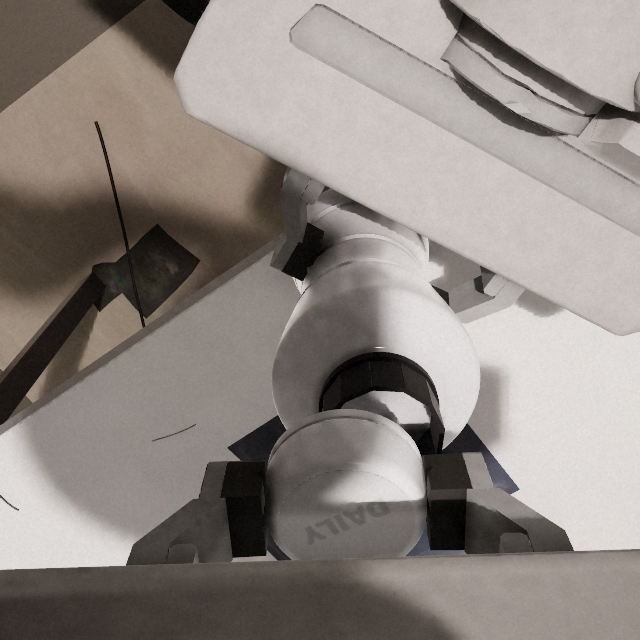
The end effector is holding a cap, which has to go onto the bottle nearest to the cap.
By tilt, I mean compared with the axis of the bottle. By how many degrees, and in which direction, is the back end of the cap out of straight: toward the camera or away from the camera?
4°, away from the camera
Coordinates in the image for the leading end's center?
(344, 471)
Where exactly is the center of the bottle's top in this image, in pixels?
(382, 439)
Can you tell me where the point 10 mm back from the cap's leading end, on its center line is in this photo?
(345, 498)
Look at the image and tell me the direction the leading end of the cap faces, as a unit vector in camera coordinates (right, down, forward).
[0.01, -0.47, 0.88]
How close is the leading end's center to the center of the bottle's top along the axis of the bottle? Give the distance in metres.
0.0144 m
